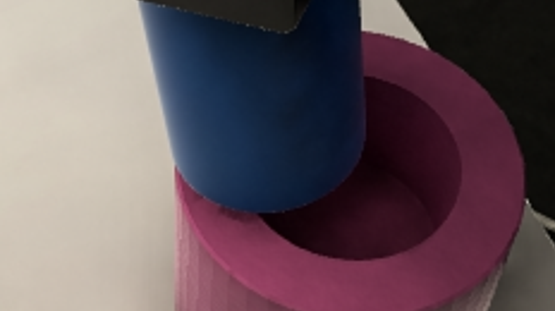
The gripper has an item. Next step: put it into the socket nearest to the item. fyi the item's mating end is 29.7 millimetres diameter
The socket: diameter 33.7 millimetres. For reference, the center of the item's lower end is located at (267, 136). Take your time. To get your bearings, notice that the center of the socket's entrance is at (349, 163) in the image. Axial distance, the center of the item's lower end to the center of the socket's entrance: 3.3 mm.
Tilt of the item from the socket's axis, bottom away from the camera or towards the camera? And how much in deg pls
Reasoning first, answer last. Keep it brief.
If it were straight, the item would be seen about 35° from end-on
It's seen about 38° from end-on
Its upper end leans 38 - 35 = 3° away from the camera, so its bottom points towards the camera
So: 3 deg towards
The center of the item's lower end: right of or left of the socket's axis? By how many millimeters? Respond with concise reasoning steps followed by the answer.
Bottom at (267, 136), socket at (349, 163)
Gap along the axis ≈ 3.3 mm
Pushed straight in, it lands at (266, 148)
Its miss has a component of 84.7 px left
Scale that way ≈ 6.67 px/mm
Offset = 84.7 / 6.67 = 12.7 mm
So: 12.7 mm left
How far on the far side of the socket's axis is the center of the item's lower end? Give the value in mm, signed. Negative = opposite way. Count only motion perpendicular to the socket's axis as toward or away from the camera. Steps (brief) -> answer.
Bottom at (267, 136), socket at (349, 163)
Gap along the axis ≈ 3.3 mm
Pushed straight in, it lands at (266, 148)
Its miss has a component of 2.5 px away from the camera
Scale that way ≈ 5.47 px/mm
Offset = 2.5 / 5.47 = 0.5 mm
So: 0.5
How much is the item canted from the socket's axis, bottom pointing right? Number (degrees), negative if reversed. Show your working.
Bottom at (267, 136)
20 mm back along its center line: (257, 48)
If it were straight, that would be at (275, 54)
The difference has a component of 19.5 px left
At about 7.22 px/mm, that's 19.5 / 7.22 = 2.7 mm
Its upper end leans asin(2.7 / 20) = 8° that way, so its bottom points right
So: 8
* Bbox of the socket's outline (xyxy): [238, 74, 461, 260]
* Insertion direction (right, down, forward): [0.02, 0.58, 0.81]
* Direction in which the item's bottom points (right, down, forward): [0.15, 0.63, 0.77]
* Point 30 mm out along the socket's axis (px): (373, 38)
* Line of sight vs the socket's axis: 34 deg
